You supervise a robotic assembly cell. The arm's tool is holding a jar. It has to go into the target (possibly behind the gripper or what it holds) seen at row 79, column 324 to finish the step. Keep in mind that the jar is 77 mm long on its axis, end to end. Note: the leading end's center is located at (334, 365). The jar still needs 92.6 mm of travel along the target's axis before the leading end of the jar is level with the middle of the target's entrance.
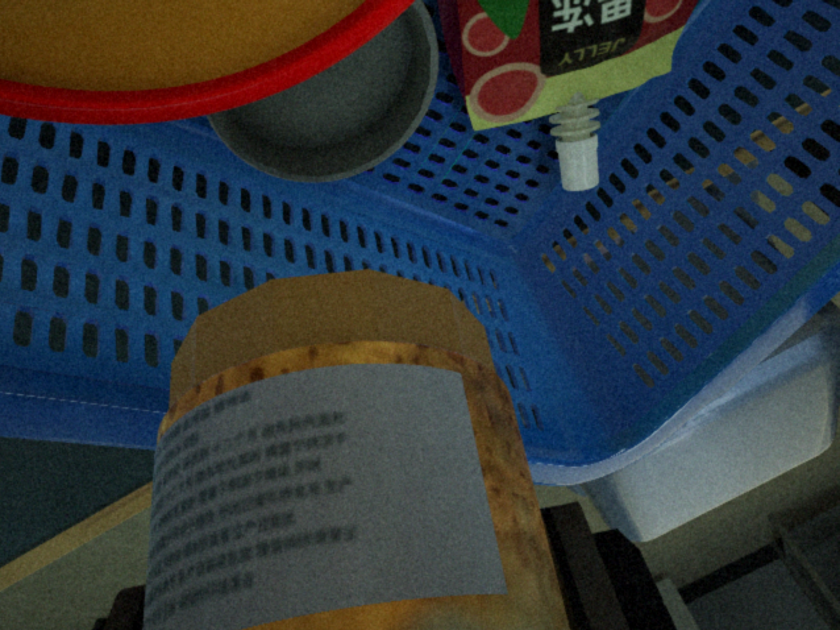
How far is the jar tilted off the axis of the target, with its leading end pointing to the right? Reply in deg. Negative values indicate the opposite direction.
11

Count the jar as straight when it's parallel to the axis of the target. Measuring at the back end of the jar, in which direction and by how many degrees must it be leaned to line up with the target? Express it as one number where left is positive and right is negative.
-11°

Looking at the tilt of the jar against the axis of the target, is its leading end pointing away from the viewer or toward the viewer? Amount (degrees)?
Toward, 8°

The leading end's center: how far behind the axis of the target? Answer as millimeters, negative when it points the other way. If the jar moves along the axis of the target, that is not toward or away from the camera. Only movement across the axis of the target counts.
10.3

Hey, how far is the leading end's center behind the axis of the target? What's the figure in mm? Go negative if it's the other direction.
10.3

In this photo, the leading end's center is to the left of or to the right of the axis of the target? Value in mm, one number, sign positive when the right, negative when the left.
-21.8
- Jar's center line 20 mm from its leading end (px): (343, 456)
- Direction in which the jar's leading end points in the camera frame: [-0.15, -0.82, 0.55]
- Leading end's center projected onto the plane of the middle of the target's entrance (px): (265, 135)
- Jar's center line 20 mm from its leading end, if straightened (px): (358, 444)
